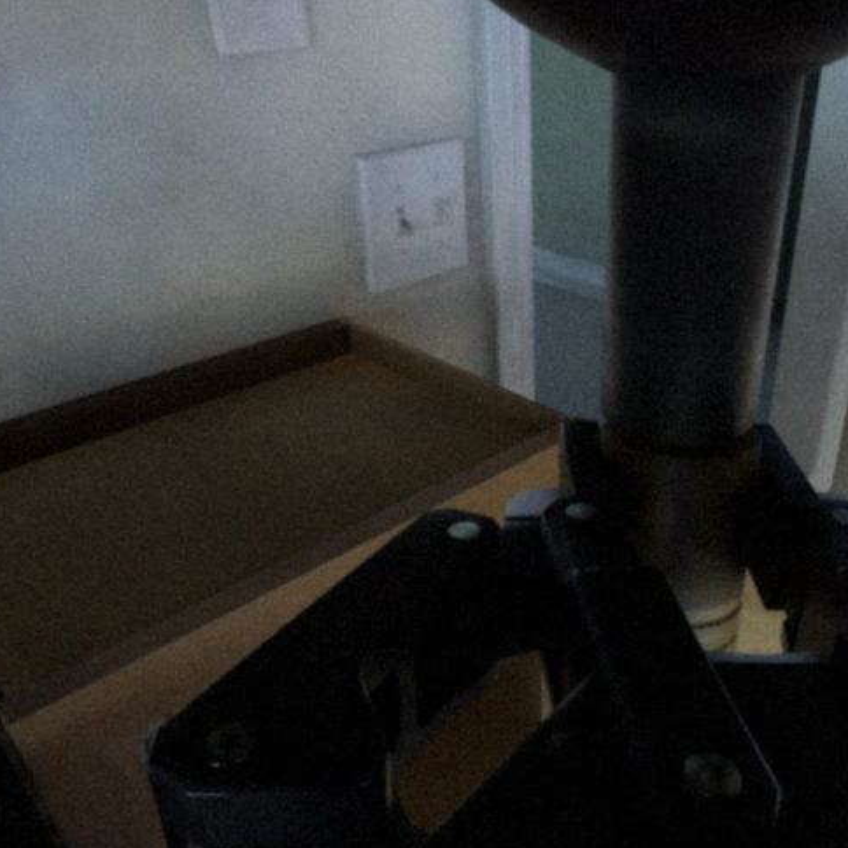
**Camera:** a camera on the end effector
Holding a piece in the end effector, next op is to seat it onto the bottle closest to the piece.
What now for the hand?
Tilt the piece's back end 12° away from the camera, pivoting on its leading end. Move the piece 1 mm left. Then guide it straight on.
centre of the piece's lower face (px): [680, 431]
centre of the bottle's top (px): [677, 407]
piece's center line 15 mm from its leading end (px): [673, 504]
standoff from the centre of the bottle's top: 5 mm
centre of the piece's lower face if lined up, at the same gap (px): [675, 429]
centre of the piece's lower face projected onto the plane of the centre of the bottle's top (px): [682, 409]
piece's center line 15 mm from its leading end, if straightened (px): [674, 497]
